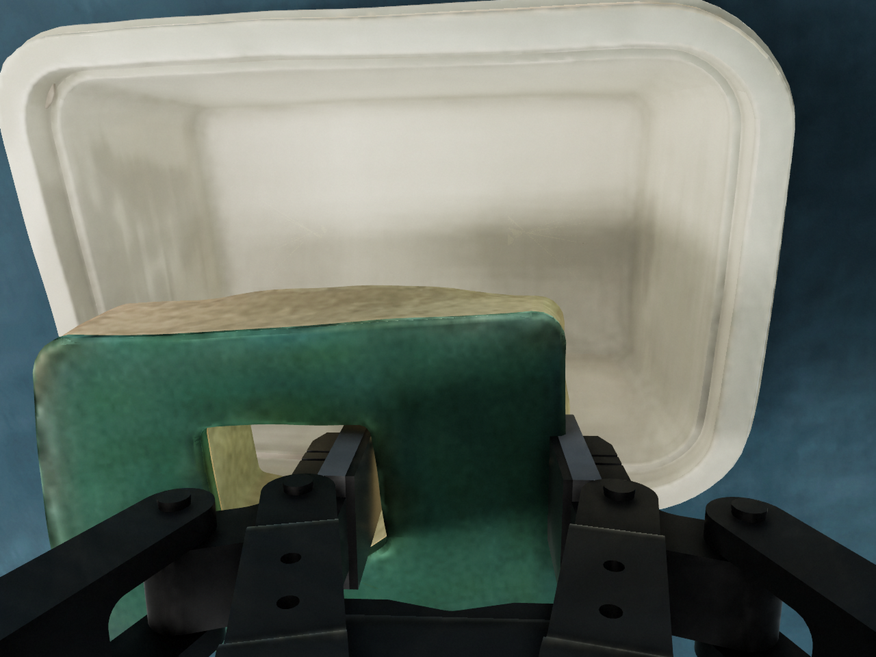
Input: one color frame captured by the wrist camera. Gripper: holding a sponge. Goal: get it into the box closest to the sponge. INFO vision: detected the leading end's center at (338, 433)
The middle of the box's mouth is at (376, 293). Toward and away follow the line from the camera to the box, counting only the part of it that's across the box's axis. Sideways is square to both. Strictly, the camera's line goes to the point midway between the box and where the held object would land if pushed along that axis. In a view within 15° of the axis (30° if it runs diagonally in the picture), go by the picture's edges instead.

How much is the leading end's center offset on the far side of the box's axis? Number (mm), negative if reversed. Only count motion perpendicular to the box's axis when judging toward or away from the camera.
+30
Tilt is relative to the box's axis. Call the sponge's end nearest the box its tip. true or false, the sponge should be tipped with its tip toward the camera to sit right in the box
true
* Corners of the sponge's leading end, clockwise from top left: (98, 287), (572, 283), (564, 573), (132, 567)
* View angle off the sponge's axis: 24°
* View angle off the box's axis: 24°
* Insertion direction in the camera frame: [0.15, -0.39, 0.91]
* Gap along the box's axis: 17 mm
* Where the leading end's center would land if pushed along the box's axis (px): (356, 400)
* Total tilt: 12°
